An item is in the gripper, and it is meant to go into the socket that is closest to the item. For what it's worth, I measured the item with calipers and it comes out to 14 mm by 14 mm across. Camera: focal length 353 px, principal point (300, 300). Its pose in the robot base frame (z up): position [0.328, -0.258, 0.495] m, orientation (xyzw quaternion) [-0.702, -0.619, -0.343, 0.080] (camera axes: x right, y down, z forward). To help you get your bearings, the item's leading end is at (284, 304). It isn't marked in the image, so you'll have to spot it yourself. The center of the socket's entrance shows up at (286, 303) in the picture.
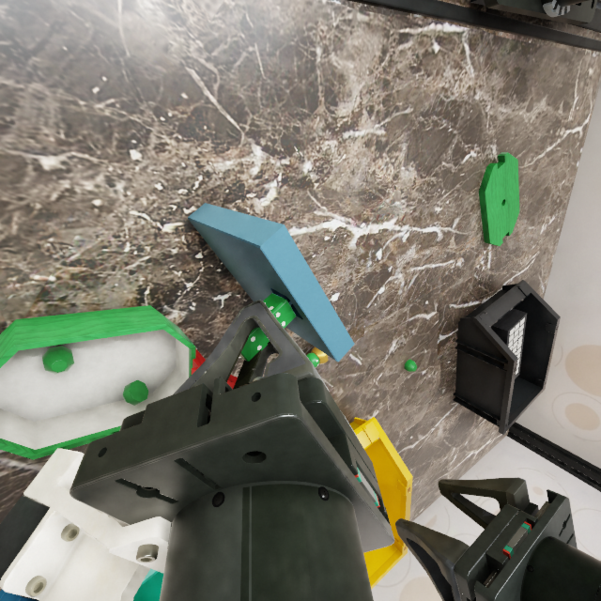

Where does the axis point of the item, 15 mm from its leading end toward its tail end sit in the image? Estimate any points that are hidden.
(265, 322)
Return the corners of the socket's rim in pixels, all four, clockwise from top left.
(268, 286), (287, 297), (304, 320), (284, 309)
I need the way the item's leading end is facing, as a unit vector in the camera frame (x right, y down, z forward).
[0.67, -0.66, 0.34]
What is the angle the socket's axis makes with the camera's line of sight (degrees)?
78
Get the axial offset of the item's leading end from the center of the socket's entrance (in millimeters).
1.6
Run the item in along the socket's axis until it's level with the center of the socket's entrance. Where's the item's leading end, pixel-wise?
(286, 302)
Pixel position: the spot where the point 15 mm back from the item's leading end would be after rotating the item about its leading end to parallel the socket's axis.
(264, 323)
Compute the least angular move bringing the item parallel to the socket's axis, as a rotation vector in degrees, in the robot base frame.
[3, 2, 4]
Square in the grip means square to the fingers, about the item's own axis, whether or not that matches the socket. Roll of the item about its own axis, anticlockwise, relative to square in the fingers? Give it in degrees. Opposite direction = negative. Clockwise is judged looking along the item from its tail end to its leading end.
-1
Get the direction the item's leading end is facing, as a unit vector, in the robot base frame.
[-0.48, 0.87, -0.07]
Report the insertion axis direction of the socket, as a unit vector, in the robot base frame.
[-0.54, 0.84, 0.00]
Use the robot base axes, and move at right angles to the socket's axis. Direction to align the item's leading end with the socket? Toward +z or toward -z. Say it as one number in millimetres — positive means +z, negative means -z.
-2.3
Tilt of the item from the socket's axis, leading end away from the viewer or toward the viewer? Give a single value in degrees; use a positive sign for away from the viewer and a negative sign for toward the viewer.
6
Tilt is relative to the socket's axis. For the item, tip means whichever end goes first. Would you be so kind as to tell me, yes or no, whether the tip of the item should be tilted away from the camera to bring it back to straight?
No
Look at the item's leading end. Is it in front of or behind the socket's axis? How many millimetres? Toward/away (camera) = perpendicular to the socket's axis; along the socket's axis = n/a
Can't tell exactly from this view: probably between 7.0 mm in front and 4.0 mm behind. A closer look or another angle would help.
